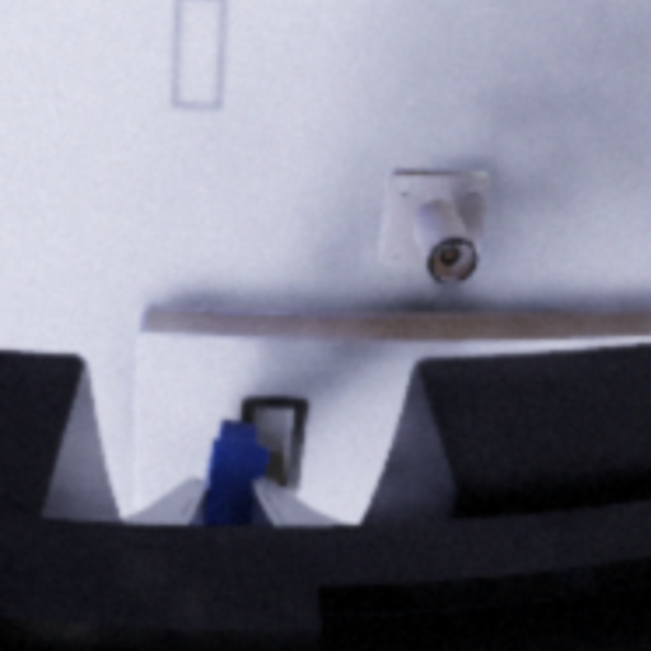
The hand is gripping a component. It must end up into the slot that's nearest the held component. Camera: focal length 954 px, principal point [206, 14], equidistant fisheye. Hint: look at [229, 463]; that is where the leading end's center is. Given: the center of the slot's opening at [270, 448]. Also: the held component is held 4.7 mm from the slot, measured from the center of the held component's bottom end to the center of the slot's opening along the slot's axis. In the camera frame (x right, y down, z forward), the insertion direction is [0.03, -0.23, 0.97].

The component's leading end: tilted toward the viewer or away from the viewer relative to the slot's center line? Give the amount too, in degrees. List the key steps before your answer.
Leading end at [229, 463]
10 mm back along its center line: [228, 493]
If it were straight, that would be at [228, 499]
The difference has a component of 5.7 px toward the viewer
At about 4.14 px/mm, that's 5.7 / 4.14 = 1.4 mm
Its back end leans asin(1.4 / 10) = 8° that way, so its leading end points away from the viewer
Answer: Away, 8°
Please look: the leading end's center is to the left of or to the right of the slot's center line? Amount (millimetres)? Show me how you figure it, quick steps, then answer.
Leading end at [229, 463], slot at [270, 448]
Gap along the axis ≈ 4.7 mm
Pushed straight in, it lands at [229, 447]
Its miss has a component of 41.1 px to the left
Scale that way ≈ 5.44 px/mm
Offset = 41.1 / 5.44 = 7.6 mm
Answer: Left, 7.6 mm
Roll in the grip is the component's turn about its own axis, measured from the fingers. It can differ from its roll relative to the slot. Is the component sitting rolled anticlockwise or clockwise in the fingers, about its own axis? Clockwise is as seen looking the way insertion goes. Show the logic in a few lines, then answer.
Across its leading end, its midline runs from [211, 460] to [246, 466]
Square in the fingers, that would run from [211, 462] to [247, 463]
So it's rolled about 10° clockwise
Answer: Clockwise
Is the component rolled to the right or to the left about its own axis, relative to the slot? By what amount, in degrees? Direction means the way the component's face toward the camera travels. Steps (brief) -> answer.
Across its leading end, its midline runs from [211, 460] to [246, 466]
Matched to the slot, that would run from [211, 462] to [247, 464]
So it's rolled about 8° to the right
Answer: Right, 8°
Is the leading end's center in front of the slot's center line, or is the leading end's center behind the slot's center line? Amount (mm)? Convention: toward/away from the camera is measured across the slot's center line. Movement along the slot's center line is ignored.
In front, 0.5 mm
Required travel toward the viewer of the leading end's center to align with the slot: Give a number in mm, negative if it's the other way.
-0.5
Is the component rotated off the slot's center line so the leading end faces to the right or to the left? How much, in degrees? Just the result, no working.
0°
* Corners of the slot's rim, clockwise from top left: [254, 407], [295, 408], [286, 487], [246, 485]
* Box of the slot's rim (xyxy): [246, 407, 295, 487]
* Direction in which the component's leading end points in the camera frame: [0.04, -0.10, 0.99]
